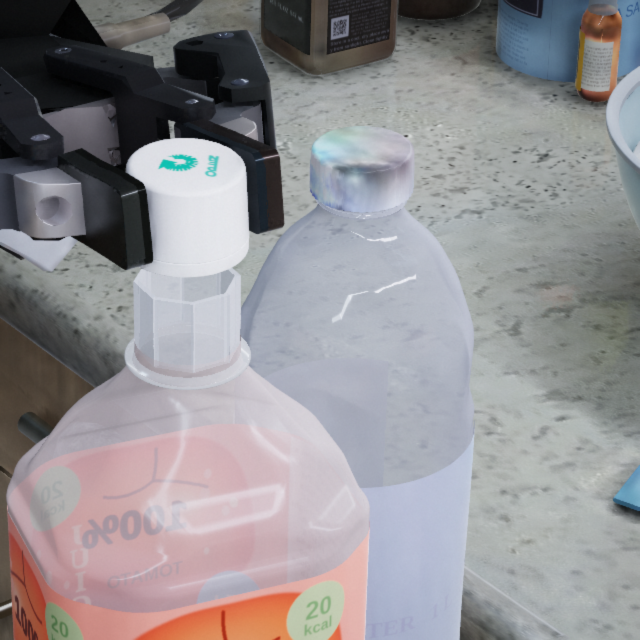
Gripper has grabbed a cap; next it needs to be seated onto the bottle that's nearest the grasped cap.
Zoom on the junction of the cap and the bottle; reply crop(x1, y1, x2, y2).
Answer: crop(100, 110, 310, 320)
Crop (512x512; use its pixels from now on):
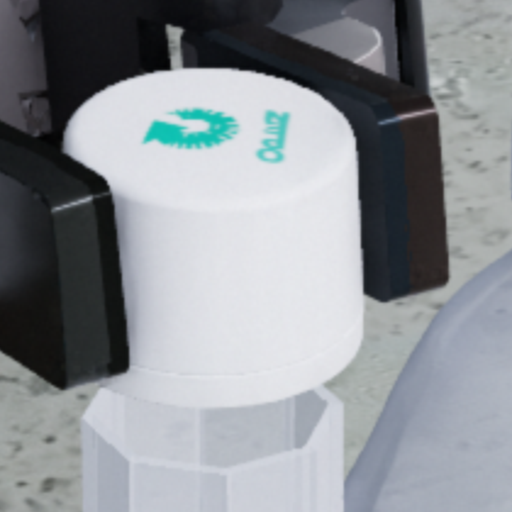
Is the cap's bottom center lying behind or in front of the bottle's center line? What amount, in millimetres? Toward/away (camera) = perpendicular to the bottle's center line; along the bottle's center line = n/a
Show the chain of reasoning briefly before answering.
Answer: Bottom at (205, 328), bottle at (212, 410)
Gap along the axis ≈ 8.7 mm
Pushed straight on, it lands at (206, 401)
Its miss has a component of 8.4 px away from the viewer
Scale that way ≈ 4.68 px/mm
Offset = 8.4 / 4.68 = 1.8 mm
Final answer: Behind, 1.8 mm
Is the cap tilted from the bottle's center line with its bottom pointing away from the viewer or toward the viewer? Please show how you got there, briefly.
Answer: If it were straight, the cap would be seen about 62° from end-on
It's seen about 59° from end-on
Its top leans 62 - 59 = 3° toward the viewer, so its bottom points away from the viewer
Final answer: Away
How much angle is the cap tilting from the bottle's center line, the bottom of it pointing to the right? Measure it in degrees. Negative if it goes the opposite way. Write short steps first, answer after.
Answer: Bottom at (205, 328)
20 mm back along its center line: (209, 159)
If it were straight, that would be at (204, 156)
The difference has a component of 4.5 px to the right
At about 9.83 px/mm, that's 4.5 / 9.83 = 0.5 mm
Its top leans asin(0.5 / 20) = 1° that way, so its bottom points to the left
Final answer: -1
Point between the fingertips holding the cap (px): (258, 246)
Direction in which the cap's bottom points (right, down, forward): [-0.05, 0.85, 0.53]
